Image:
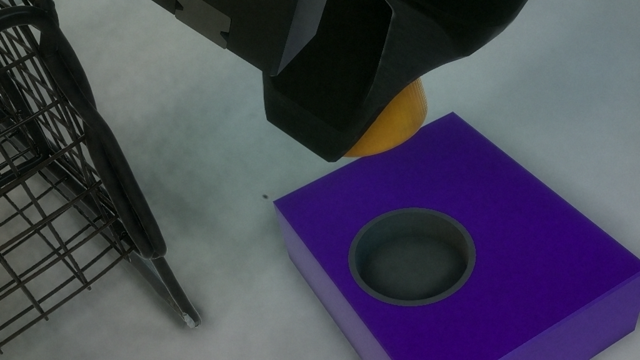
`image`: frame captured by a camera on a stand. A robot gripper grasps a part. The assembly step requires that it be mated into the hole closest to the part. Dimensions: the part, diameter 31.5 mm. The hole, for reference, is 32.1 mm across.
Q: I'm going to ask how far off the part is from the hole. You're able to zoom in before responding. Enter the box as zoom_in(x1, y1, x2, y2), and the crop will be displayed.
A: zoom_in(240, 40, 550, 350)
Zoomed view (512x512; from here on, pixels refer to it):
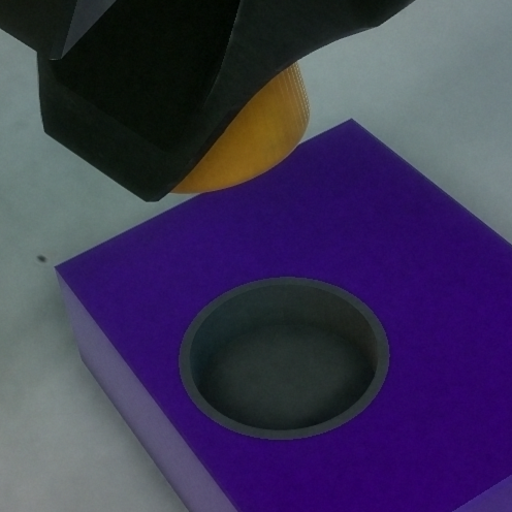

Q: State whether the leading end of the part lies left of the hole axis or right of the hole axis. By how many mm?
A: 6.8 mm left

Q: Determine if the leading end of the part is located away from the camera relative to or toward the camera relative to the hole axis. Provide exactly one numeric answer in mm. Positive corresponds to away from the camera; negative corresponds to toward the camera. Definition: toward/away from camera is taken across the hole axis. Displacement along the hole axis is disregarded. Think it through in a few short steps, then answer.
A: Lower end at (213, 132), hole at (282, 353)
Gap along the axis ≈ 37.5 mm
Pushed straight in, it lands at (235, 292)
Its miss has a component of 65.7 px away from the camera
Scale that way ≈ 4.27 px/mm
Offset = 65.7 / 4.27 = 15.4 mm
Final answer: 15.4

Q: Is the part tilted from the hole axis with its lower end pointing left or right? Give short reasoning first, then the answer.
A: Lower end at (213, 132)
10 mm back along its center line: (198, 80)
If it were straight, that would be at (205, 82)
The difference has a component of 7.7 px left
At about 6.54 px/mm, that's 7.7 / 6.54 = 1.2 mm
Its back end leans asin(1.2 / 10) = 7° that way, so its lower end points right
Final answer: right

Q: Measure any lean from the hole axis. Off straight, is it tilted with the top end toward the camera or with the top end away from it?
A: Top away

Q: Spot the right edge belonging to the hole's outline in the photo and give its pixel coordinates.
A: (377, 342)

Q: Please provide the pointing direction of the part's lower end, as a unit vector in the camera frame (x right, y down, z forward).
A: [0.27, 0.75, 0.60]
